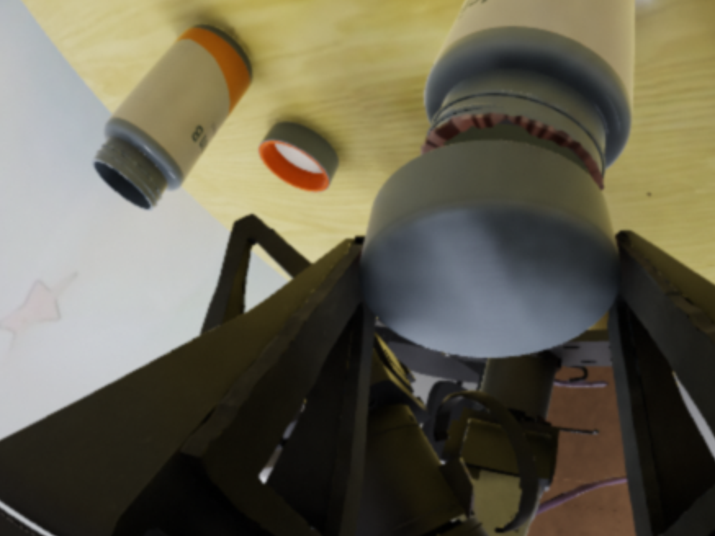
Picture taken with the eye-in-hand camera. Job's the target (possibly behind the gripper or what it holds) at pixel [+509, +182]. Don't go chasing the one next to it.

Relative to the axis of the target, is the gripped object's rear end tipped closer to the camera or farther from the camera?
Closer
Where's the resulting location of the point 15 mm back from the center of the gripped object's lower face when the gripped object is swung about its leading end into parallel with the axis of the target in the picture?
(472, 299)
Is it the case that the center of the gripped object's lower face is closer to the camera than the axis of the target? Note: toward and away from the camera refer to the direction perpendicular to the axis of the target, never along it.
No
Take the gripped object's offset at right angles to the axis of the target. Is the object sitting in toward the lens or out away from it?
out
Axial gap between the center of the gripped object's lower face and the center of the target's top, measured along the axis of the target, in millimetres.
11.3 mm
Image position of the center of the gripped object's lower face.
(489, 235)
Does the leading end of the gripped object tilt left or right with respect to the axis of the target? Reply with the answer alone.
Left
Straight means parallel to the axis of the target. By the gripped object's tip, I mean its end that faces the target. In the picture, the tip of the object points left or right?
left
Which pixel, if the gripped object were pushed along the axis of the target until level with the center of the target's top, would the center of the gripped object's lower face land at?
(501, 193)
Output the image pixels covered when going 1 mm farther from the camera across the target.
2.7
